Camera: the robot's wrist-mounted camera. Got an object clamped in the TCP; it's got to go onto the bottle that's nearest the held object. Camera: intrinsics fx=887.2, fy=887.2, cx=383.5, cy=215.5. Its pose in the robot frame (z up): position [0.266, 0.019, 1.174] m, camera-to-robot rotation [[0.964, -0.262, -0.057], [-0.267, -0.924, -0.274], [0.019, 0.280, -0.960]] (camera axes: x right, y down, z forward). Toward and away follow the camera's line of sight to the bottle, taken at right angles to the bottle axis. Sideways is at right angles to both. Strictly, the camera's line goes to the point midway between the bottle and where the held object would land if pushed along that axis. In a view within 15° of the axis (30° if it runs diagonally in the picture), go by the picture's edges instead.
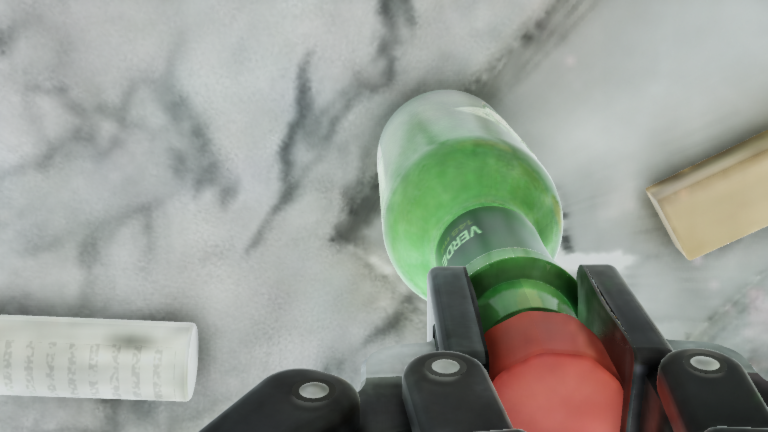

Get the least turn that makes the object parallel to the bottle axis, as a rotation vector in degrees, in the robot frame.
[-3, 0, 0]
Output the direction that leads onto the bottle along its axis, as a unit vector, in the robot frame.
[0.00, 0.00, -1.00]
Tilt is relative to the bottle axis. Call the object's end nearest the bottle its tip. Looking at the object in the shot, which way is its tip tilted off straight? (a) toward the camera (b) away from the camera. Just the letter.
a
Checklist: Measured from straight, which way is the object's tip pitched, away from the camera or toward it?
The tip is pitched 3° toward the camera.
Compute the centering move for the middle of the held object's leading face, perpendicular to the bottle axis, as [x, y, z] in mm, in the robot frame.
[0.1, 0.2, 0.0]
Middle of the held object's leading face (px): [536, 372]
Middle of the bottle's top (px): [533, 362]
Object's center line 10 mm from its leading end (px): [548, 403]
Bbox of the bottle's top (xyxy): [475, 307, 591, 414]
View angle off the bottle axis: 28°
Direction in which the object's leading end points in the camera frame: [-0.03, -0.33, 0.94]
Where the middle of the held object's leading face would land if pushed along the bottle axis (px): [532, 363]
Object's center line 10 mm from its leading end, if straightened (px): [547, 400]
